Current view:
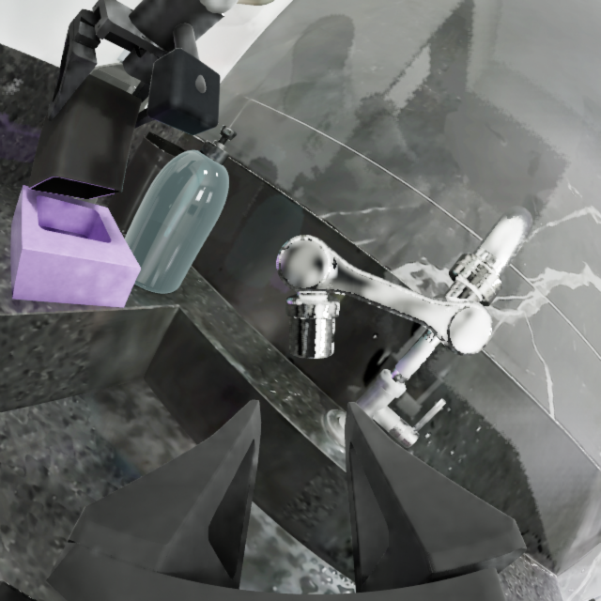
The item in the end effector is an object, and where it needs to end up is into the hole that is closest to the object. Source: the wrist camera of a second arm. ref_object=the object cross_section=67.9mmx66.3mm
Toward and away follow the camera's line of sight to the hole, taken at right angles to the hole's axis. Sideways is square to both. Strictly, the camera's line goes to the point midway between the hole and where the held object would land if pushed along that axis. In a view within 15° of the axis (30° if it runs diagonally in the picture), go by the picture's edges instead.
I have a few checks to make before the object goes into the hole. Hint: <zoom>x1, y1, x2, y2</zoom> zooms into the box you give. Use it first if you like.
<zoom>0, 40, 240, 280</zoom>
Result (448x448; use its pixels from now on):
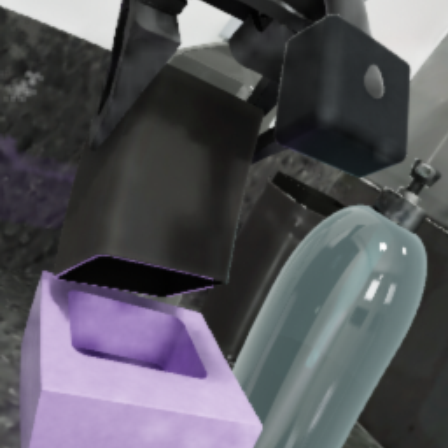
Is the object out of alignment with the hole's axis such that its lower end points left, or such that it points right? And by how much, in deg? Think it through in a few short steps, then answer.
Lower end at [136, 279]
50 mm back along its center line: [158, 174]
If it were straight, that would be at [184, 175]
The difference has a component of 25.6 px left
At about 2.05 px/mm, that's 25.6 / 2.05 = 12.5 mm
Its top leans asin(12.5 / 50) = 14° that way, so its lower end points right
So: right, 14°
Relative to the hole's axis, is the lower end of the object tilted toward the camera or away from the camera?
toward
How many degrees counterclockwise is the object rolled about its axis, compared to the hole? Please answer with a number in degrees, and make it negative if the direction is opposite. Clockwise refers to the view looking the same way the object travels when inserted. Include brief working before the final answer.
Across its lower end, its midline runs from [70, 266] to [195, 291]
Matched to the hole, that would run from [67, 269] to [201, 289]
So it's rolled about 10° counterclockwise
So: 10
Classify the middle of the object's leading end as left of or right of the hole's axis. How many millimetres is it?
left, 8.6 mm
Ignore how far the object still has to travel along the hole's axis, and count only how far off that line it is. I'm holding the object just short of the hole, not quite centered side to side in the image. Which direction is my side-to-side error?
Leftward.
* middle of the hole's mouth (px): [134, 332]
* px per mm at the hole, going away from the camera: 0.8
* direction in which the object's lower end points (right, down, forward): [-0.09, 0.99, 0.10]
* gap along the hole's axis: 25.2 mm
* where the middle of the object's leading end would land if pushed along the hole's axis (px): [117, 329]
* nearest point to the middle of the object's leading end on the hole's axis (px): [153, 283]
